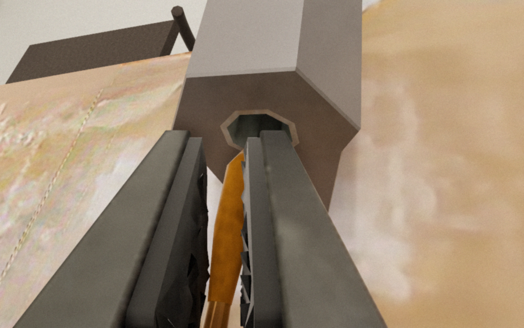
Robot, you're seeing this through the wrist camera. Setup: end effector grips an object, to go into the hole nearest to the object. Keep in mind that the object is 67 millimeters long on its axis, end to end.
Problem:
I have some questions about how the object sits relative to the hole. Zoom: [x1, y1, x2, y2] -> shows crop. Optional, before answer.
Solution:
[100, 78, 350, 328]
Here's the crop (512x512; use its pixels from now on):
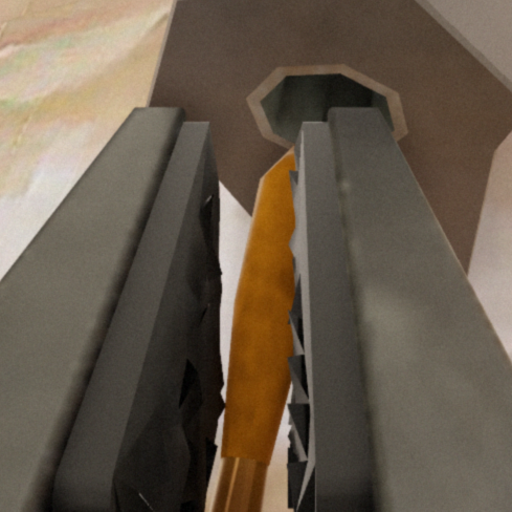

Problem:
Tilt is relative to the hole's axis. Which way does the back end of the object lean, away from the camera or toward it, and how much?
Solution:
Away from the camera, 7 degrees.

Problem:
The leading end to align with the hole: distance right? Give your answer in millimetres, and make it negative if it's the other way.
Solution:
2.1

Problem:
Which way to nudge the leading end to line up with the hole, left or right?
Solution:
right

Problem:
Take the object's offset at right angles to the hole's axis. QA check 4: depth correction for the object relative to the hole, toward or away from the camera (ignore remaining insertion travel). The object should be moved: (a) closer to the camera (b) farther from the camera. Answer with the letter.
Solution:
a
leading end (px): (301, 138)
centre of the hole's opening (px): (327, 116)
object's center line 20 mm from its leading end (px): (265, 342)
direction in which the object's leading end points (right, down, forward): [0.14, -0.89, 0.44]

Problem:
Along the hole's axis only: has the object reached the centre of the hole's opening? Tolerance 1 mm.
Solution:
yes
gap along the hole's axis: 0.4 mm
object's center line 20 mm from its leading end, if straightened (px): (267, 332)
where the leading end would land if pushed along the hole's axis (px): (302, 134)
